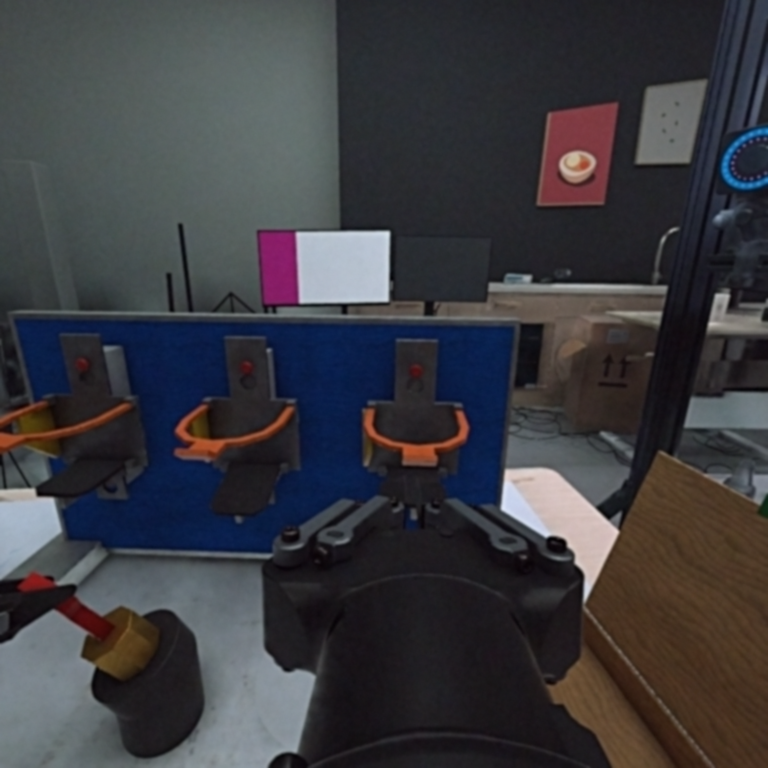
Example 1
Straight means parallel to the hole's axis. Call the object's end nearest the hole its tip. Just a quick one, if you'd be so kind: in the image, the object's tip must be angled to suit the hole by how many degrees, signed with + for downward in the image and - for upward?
+4.7°

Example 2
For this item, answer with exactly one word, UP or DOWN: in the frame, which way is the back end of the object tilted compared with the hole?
DOWN

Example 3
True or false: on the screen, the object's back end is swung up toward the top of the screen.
False

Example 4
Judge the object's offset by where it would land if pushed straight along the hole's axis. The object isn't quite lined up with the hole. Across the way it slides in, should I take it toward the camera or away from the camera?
away

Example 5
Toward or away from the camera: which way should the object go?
Away from the camera

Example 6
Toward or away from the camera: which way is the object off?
Toward the camera
